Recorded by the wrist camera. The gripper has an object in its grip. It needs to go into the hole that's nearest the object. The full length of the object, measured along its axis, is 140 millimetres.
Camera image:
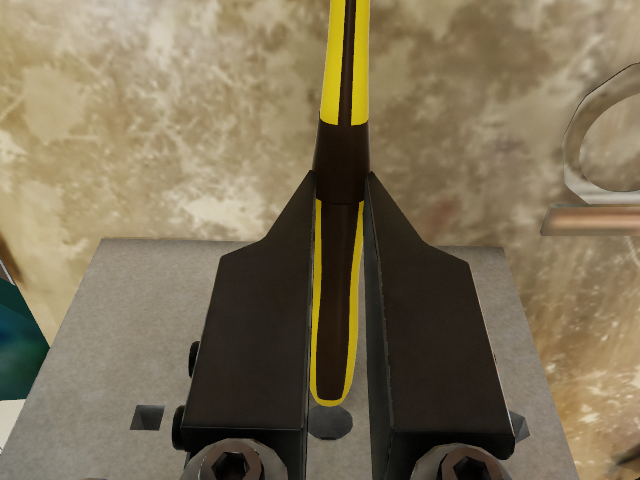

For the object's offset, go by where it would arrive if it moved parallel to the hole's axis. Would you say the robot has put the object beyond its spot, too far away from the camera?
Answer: Yes
